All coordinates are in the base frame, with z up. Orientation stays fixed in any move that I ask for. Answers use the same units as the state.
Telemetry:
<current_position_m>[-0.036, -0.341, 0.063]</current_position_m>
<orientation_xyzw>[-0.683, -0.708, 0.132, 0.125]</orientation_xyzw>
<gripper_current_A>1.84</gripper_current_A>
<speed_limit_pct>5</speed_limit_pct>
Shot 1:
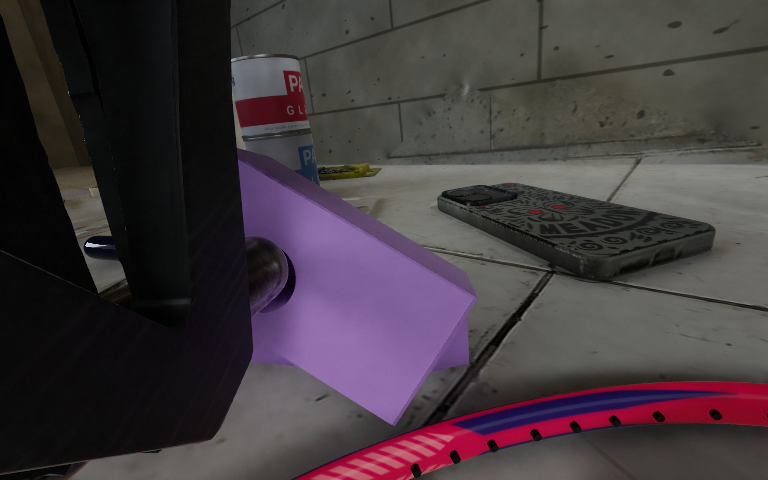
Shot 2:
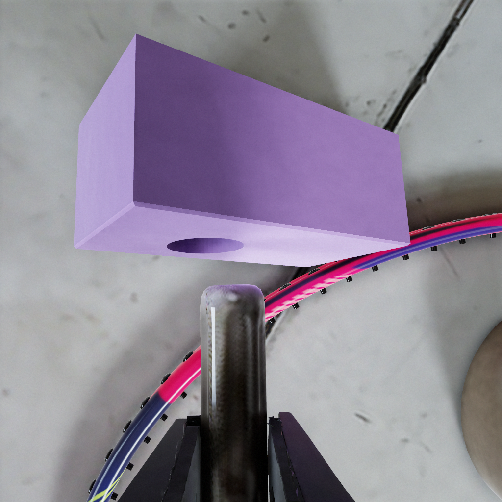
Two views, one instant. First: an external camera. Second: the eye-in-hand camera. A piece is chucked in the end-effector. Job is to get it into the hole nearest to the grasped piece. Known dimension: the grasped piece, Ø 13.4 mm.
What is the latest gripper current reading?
1.84 A
